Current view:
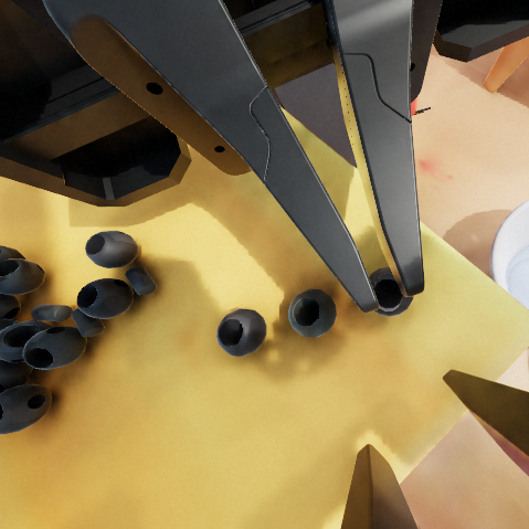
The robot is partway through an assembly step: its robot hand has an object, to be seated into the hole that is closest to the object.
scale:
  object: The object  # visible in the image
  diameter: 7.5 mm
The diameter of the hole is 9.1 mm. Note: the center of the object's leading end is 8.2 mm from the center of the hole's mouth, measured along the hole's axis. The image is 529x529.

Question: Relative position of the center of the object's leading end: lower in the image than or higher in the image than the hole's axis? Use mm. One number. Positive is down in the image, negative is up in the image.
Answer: 4.1
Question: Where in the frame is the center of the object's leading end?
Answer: x=387, y=298
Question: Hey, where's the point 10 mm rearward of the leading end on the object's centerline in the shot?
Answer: x=387, y=294
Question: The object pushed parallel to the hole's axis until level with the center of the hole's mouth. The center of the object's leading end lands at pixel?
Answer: x=387, y=300
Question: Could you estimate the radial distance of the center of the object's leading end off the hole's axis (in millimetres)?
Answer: 4.1
